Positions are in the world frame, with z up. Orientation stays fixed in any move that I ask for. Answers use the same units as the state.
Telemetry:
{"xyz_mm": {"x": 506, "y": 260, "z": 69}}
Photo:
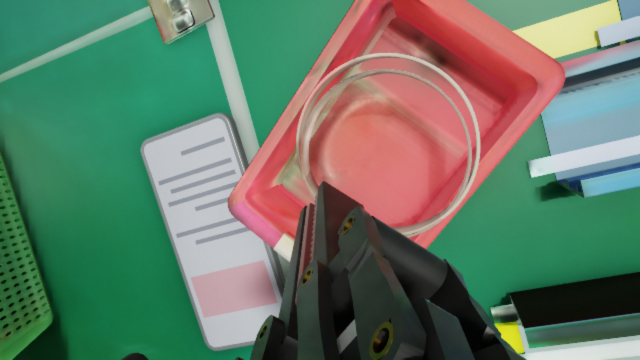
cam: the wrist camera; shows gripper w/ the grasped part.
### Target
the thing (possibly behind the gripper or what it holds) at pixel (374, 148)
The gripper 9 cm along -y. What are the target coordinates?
{"x": 506, "y": 170, "z": 69}
